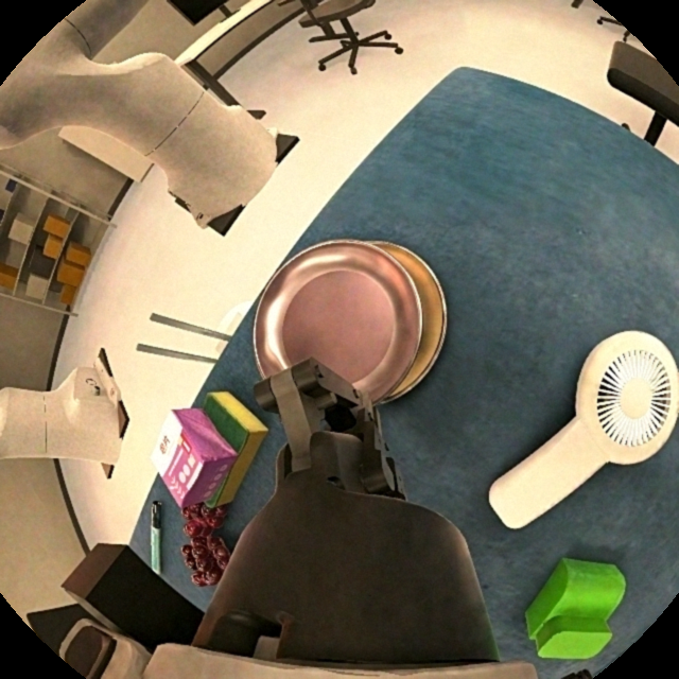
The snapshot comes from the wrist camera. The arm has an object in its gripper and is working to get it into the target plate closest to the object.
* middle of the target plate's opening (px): (357, 318)
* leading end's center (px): (334, 326)
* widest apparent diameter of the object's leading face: 140 px
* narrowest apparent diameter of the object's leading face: 127 px
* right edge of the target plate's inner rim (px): (442, 309)
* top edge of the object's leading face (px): (334, 262)
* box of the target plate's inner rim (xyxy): [287, 243, 441, 403]
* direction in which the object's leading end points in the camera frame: [0.35, 0.16, 0.92]
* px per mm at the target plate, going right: 1.2
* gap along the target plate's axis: 8.4 mm
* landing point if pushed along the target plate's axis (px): (338, 329)

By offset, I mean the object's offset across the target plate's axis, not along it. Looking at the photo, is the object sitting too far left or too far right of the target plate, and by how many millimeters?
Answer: Too far left, 16.4 mm

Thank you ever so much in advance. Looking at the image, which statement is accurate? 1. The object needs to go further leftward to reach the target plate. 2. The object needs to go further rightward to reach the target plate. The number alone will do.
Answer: 2

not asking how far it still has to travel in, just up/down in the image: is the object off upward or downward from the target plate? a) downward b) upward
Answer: a

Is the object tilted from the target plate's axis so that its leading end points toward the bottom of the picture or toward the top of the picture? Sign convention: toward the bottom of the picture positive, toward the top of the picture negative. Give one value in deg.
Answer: -1.5
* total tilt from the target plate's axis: 3.7°
